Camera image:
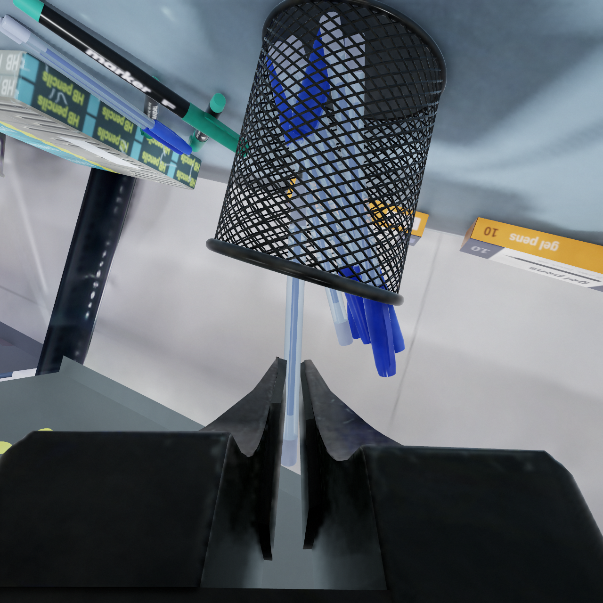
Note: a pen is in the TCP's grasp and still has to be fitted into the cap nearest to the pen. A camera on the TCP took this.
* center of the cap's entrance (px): (300, 132)
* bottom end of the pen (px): (300, 164)
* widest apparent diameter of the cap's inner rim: 19 px
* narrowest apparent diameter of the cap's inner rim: 7 px
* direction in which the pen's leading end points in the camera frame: [0.04, -0.99, -0.09]
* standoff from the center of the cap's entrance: 10.8 mm
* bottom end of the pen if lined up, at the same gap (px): (292, 159)
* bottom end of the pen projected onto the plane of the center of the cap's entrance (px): (308, 137)

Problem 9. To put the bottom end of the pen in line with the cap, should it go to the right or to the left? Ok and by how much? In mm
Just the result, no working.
left, 3.6 mm

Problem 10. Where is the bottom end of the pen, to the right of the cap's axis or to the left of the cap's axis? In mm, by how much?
right, 3.6 mm

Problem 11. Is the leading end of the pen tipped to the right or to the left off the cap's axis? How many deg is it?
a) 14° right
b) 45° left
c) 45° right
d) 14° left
d

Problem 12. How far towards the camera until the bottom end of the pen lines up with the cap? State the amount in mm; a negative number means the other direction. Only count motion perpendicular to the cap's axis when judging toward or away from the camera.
2.8

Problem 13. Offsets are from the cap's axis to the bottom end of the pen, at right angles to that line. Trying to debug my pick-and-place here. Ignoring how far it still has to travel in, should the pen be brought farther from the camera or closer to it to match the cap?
Closer

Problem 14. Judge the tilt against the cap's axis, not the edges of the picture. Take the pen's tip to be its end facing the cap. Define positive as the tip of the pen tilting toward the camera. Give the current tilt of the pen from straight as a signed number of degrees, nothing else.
-2
